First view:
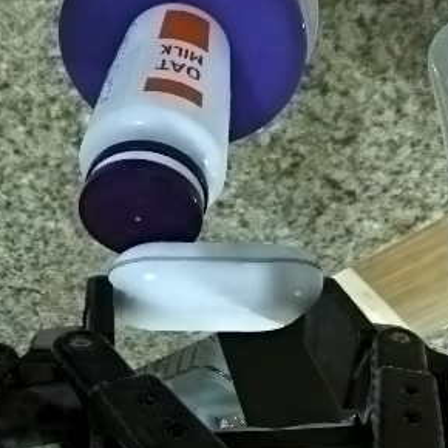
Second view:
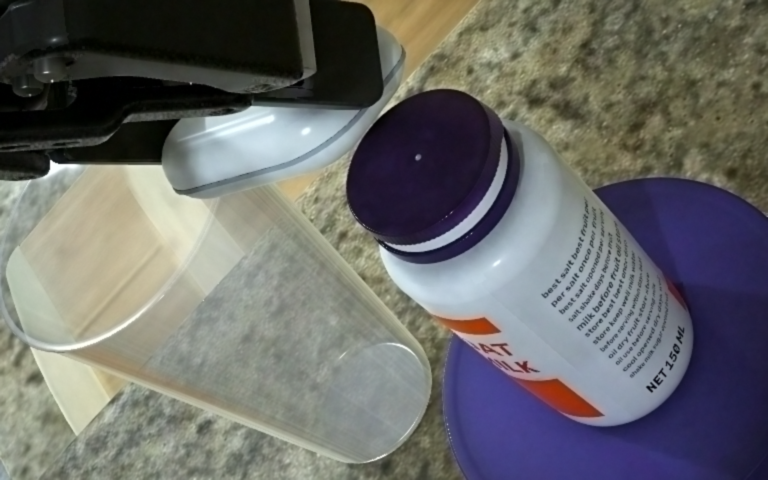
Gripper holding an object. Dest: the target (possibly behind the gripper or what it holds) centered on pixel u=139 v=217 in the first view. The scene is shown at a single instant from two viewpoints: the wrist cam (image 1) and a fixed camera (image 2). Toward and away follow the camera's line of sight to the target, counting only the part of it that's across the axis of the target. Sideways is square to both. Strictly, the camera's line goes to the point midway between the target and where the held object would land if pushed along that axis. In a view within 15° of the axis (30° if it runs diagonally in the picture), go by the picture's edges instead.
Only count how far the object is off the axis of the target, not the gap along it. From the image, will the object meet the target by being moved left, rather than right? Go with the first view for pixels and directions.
Yes
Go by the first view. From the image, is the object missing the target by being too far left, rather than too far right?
No
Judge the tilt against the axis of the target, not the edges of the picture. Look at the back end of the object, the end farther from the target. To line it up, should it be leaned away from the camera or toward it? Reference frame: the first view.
Toward it
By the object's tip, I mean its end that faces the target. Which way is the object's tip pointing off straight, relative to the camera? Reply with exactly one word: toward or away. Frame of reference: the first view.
toward
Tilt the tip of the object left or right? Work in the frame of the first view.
Right
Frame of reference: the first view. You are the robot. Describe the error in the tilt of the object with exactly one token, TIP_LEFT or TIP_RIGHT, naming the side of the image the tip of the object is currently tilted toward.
TIP_LEFT
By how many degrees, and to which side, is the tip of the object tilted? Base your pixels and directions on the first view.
9° to the left
